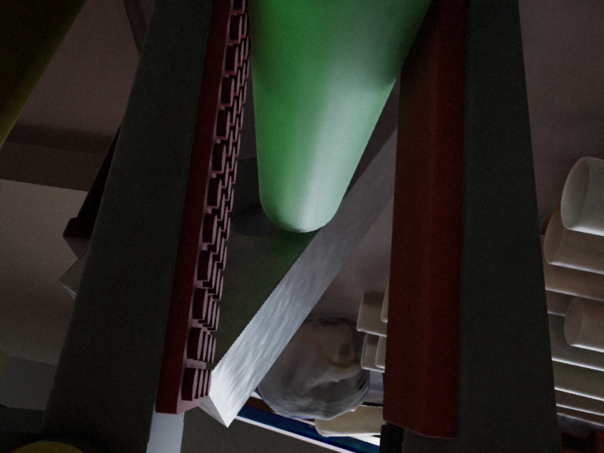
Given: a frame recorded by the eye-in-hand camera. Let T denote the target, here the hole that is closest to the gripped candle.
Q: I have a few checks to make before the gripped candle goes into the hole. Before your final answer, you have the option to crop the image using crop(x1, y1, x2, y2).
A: crop(160, 0, 500, 340)
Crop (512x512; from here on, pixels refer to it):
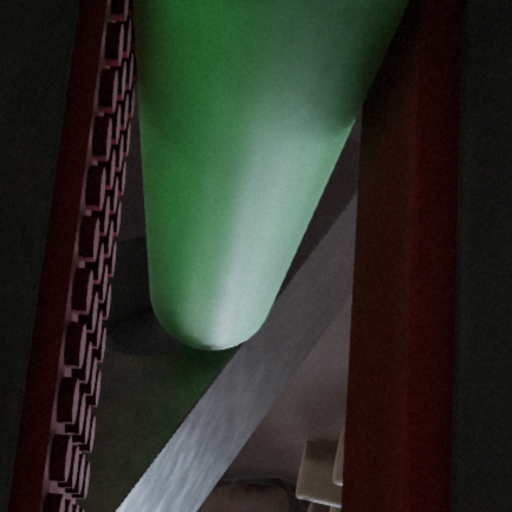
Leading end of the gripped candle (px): [211, 291]
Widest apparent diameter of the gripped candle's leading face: 123 px
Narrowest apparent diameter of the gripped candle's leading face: 117 px
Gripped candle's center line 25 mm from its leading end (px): [218, 249]
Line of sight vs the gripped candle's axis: 16°
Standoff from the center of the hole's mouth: 3.2 mm
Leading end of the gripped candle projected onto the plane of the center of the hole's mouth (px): [211, 300]

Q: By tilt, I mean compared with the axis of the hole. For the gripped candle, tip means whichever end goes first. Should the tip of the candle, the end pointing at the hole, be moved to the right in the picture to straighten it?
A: Yes

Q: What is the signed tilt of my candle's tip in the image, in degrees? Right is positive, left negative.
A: -2°

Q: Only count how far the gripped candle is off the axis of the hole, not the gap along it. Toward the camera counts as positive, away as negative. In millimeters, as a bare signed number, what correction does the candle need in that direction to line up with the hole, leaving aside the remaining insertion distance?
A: -2.7

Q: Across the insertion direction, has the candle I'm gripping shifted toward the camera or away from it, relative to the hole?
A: It has shifted toward the camera.

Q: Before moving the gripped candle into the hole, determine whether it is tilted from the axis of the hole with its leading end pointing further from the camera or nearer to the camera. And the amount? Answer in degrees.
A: 18° further

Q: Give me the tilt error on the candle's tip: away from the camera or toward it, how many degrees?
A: Away from the camera, 18°
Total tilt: 18°
